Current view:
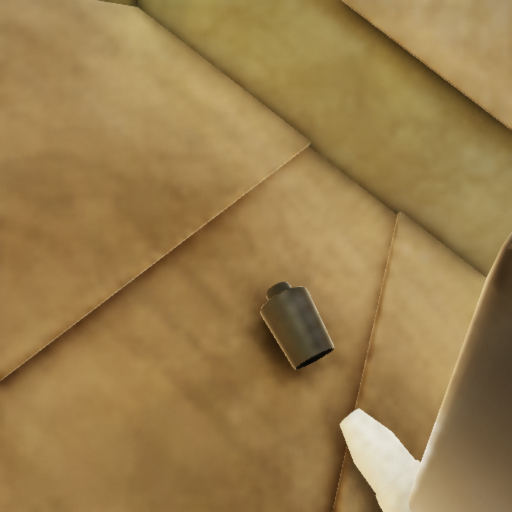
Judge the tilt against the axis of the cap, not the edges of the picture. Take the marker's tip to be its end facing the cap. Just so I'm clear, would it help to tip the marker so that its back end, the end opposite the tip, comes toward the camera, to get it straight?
No
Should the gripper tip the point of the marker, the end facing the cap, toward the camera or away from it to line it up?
Toward the camera
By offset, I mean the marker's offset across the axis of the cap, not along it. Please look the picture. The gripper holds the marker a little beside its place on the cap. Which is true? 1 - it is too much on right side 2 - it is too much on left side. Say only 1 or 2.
1
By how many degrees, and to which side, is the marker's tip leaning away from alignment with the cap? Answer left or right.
10.2 degrees, left
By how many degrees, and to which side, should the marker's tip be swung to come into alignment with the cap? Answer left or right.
10.2 degrees, right
